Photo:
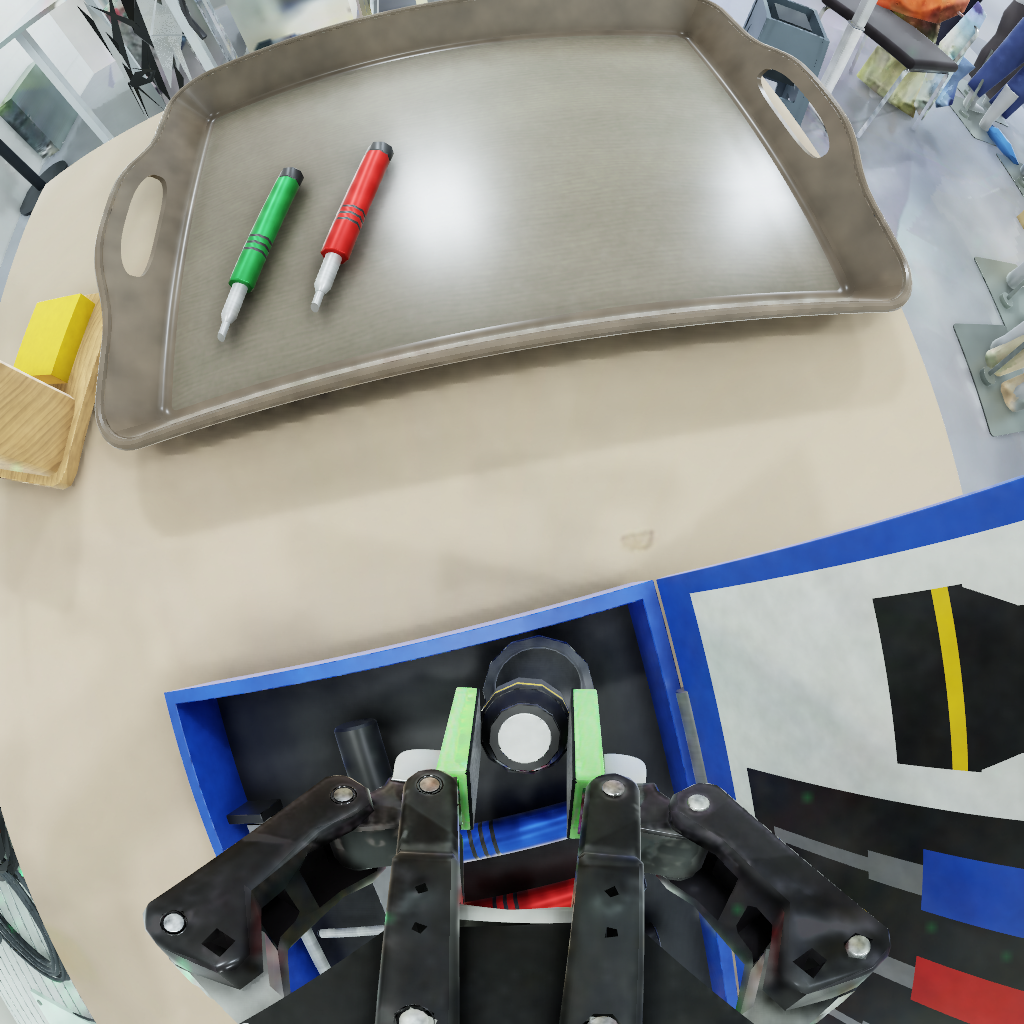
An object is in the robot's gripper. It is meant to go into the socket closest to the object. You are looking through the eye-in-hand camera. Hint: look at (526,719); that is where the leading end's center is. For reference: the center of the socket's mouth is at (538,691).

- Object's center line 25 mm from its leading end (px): (524,739)
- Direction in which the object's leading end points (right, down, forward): [0.05, 0.17, 0.98]

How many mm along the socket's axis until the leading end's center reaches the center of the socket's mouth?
Hard to tell from nearly end-on: probably 4 to 23 mm. A look from the side would settle it.
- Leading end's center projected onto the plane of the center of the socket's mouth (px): (526,710)
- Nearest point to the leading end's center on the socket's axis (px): (539,698)

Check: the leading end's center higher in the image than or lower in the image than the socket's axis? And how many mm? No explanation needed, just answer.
Lower, 7.1 mm

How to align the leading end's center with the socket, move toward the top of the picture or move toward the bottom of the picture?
Up
